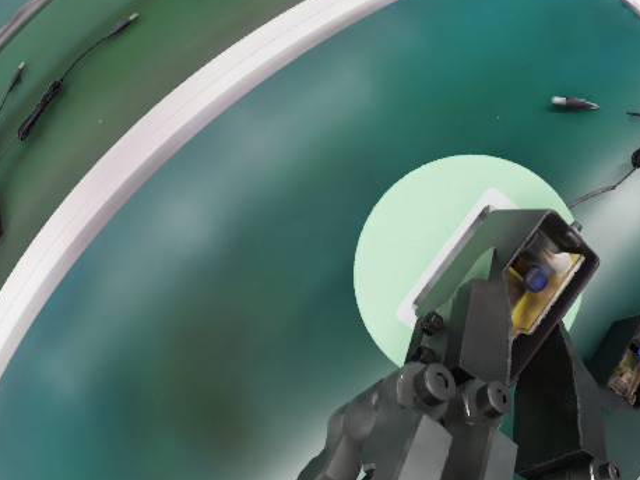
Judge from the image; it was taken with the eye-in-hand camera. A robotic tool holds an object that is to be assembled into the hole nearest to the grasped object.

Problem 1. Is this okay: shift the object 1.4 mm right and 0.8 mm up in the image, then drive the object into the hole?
Not yet. Swing the object's tail end 9° left and 2° up in the image, pivoting on its leading end. Then make that move, and push it straight in.
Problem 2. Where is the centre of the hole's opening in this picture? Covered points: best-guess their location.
(476, 275)
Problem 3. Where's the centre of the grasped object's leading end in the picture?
(478, 280)
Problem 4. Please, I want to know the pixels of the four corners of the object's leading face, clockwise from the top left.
(493, 206), (539, 250), (464, 352), (410, 313)
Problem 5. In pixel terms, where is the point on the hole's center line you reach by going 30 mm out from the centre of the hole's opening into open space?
(497, 284)
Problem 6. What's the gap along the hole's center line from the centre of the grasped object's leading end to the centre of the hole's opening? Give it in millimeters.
Unclear from nearly end-on: probably 0 to 14 mm. A look from the side would settle it.
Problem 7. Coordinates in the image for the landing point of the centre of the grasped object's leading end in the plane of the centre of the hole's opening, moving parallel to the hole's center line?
(473, 277)
